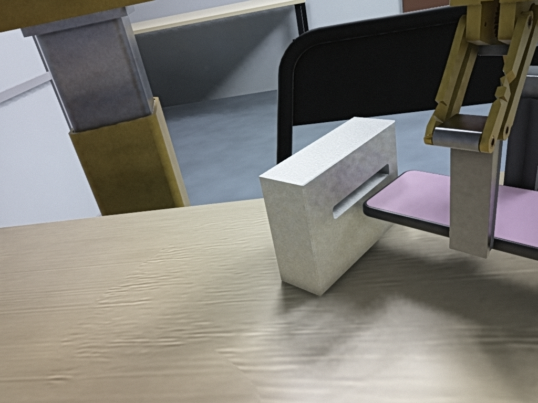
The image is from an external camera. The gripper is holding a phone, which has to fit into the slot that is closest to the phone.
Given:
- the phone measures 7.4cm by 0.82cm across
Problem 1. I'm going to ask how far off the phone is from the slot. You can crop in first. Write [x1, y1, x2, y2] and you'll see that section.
[208, 0, 538, 330]
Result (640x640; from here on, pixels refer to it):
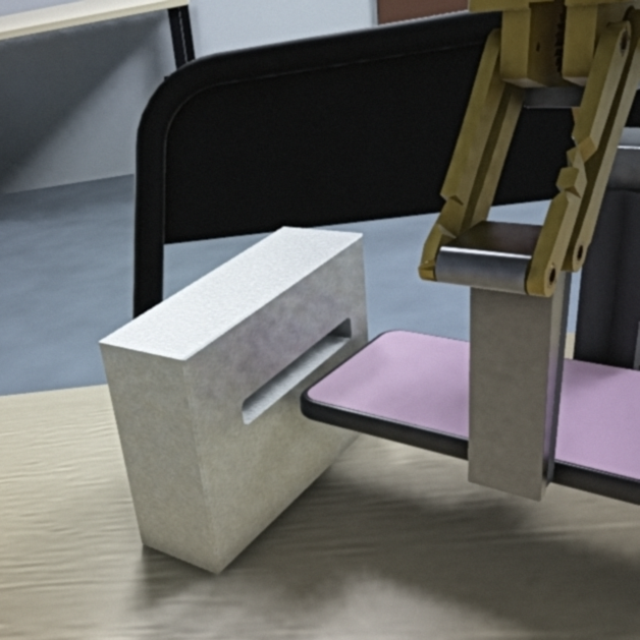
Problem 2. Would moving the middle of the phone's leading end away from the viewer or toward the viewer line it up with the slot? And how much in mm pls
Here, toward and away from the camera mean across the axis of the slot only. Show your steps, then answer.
Leading end at (341, 368), slot at (300, 367)
Gap along the axis ≈ 3.5 mm
Pushed straight in, it lands at (334, 367)
Its miss has a component of 32.6 px away from the viewer
Scale that way ≈ 1.28 px/mm
Offset = 32.6 / 1.28 = 25.5 mm
Answer: toward, 25.5 mm
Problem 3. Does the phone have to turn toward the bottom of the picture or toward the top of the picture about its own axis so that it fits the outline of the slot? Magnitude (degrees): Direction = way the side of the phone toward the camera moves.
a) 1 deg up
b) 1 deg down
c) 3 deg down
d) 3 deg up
c
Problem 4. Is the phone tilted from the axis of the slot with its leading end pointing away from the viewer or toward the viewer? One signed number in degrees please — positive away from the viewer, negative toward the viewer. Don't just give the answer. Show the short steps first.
Leading end at (341, 368)
50 mm back along its center line: (466, 395)
If it were straight, that would be at (467, 392)
The difference has a component of 0.0 px away from the viewer
At about 1.02 px/mm, that's 0.0 / 1.02 = 0.0 mm
Its back end leans asin(0.0 / 50) = 0° that way
Answer: 0
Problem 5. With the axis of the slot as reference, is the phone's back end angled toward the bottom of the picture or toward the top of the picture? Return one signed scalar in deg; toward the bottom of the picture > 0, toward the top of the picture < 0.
1
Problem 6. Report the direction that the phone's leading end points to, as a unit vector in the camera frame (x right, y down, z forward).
[-0.73, -0.21, 0.66]
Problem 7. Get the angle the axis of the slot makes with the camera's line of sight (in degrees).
60 deg
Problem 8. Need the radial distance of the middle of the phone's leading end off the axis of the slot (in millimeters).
25.6 mm
